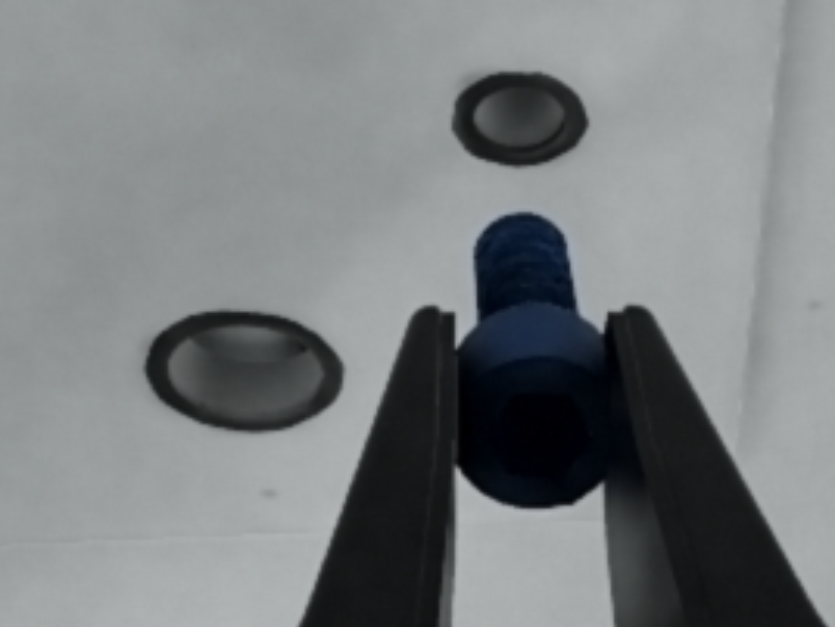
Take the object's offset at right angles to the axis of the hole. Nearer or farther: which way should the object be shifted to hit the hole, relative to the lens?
Farther

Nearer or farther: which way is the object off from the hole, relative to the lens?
Nearer

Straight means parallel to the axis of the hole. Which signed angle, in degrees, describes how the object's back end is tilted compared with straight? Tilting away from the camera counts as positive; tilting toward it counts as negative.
-23°

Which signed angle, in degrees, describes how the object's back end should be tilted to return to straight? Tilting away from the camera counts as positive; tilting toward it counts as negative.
+23°

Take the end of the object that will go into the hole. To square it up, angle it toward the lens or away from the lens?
Toward the lens
